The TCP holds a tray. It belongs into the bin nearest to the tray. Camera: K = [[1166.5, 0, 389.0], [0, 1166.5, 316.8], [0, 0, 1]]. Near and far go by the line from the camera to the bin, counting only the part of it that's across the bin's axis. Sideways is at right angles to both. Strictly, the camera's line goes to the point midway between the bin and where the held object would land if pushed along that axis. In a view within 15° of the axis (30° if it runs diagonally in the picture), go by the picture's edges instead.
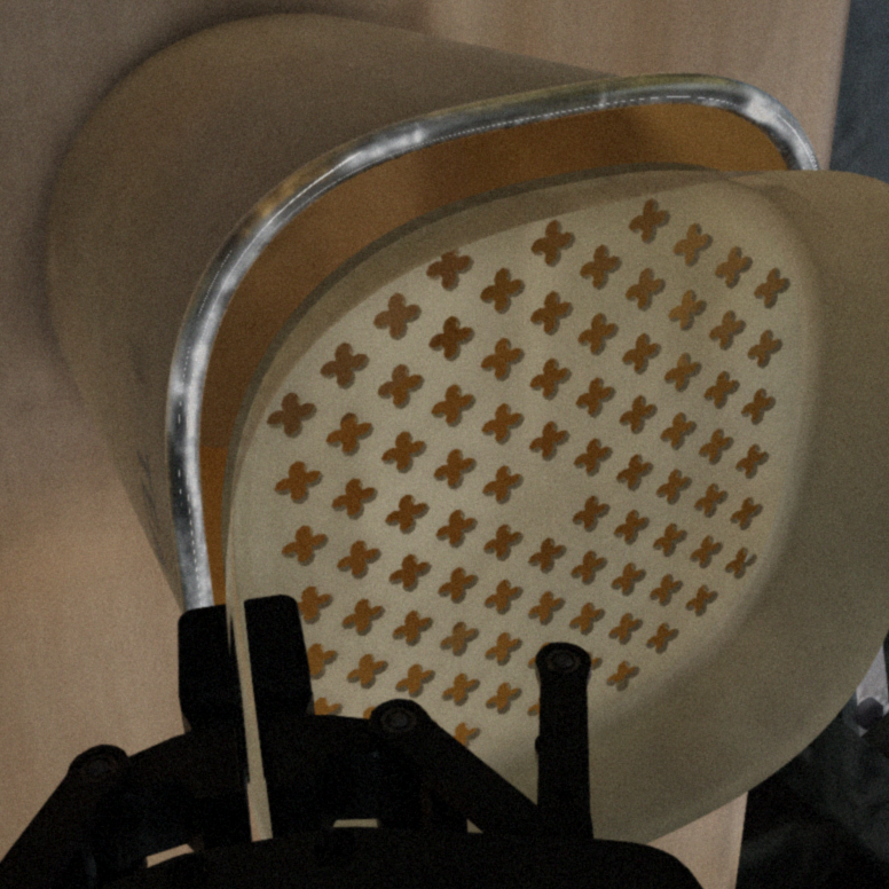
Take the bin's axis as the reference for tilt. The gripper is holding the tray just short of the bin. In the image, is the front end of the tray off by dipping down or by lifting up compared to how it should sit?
up
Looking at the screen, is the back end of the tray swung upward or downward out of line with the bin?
downward
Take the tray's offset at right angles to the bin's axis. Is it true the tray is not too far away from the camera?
Yes
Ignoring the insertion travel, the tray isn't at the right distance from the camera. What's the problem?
It's too close to the camera.
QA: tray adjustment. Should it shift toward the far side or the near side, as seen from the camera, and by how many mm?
Far side, 5 mm
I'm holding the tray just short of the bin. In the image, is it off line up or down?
down
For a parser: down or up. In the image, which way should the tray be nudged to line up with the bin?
up
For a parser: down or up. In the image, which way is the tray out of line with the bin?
down
